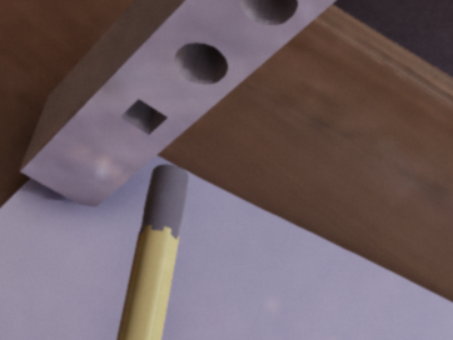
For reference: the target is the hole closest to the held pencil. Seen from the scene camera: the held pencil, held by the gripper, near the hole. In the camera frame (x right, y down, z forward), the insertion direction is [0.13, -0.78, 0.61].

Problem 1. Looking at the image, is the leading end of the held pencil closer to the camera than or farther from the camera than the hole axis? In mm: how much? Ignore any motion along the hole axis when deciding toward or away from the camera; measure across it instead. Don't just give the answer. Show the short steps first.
Leading end at [170, 172], hole at [200, 64]
Gap along the axis ≈ 34.8 mm
Pushed straight in, it lands at [200, 54]
Its miss has a component of 8.9 px closer to the camera
Scale that way ≈ 3.41 px/mm
Offset = 8.9 / 3.41 = 2.6 mm
=> closer, 2.6 mm
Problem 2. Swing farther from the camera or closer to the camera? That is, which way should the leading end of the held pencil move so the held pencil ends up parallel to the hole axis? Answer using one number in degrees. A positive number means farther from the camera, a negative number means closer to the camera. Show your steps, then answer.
Leading end at [170, 172]
20 mm back along its center line: [153, 262]
If it were straight, that would be at [150, 255]
The difference has a component of 6.5 px farther from the camera
At about 3.11 px/mm, that's 6.5 / 3.11 = 2.1 mm
Its tail end leans asin(2.1 / 20) = 6° that way, so its leading end points closer to the camera
=> 6
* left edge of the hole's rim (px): [174, 57]
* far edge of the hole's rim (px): [196, 83]
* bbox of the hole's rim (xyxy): [173, 42, 228, 84]
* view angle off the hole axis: 43 deg
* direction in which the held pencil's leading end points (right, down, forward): [0.11, -0.85, 0.52]
